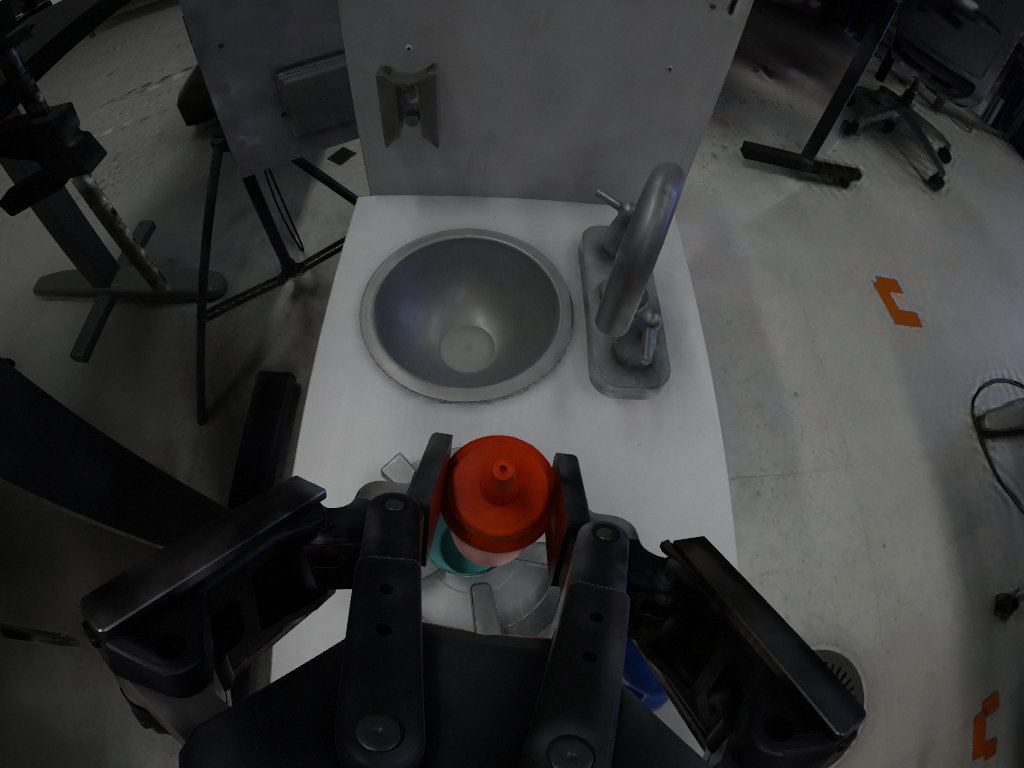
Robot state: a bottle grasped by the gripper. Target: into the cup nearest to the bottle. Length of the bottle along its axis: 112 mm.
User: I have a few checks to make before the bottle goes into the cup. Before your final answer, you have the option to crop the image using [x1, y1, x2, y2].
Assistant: [330, 370, 570, 610]
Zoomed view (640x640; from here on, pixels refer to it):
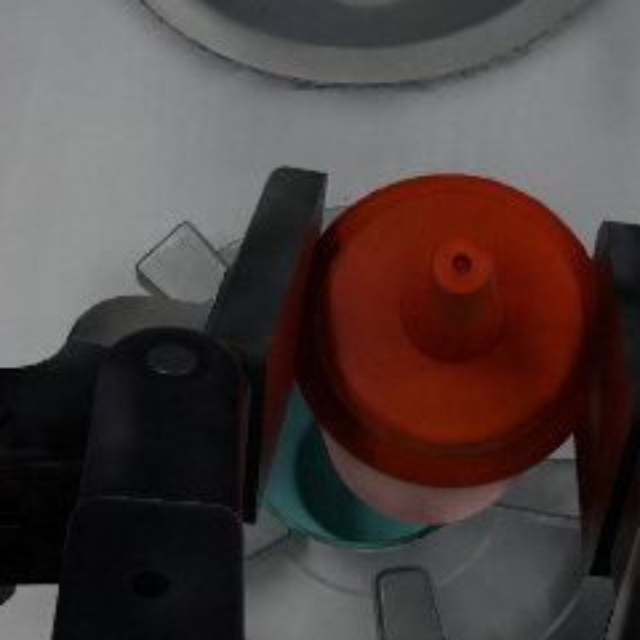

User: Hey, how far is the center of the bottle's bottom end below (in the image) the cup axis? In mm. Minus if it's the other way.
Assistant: +3

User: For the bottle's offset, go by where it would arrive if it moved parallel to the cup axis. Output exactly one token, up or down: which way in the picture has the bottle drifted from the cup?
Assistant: down

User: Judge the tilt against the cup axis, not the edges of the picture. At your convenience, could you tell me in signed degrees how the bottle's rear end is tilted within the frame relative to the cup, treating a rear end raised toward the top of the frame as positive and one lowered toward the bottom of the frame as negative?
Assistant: -4°

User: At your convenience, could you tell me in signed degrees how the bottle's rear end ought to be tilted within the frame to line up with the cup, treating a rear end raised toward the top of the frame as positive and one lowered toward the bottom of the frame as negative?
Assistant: +4°

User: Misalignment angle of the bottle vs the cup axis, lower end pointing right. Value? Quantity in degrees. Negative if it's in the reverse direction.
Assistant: -1
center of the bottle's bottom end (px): (427, 422)
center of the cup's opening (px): (365, 412)
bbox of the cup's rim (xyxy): [233, 287, 497, 542]
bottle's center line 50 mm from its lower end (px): (438, 376)
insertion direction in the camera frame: [-0.06, 0.46, 0.89]
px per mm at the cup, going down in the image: 5.5
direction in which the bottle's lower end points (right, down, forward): [-0.07, 0.40, 0.92]
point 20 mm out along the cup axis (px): (362, 387)

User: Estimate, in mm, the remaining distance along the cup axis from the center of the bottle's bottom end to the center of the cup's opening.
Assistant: Can't tell exactly from nearly end-on: about 0 to 19 mm. A look from the side would help.
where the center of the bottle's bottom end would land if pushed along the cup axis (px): (427, 431)
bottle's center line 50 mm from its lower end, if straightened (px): (435, 350)
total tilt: 4 deg
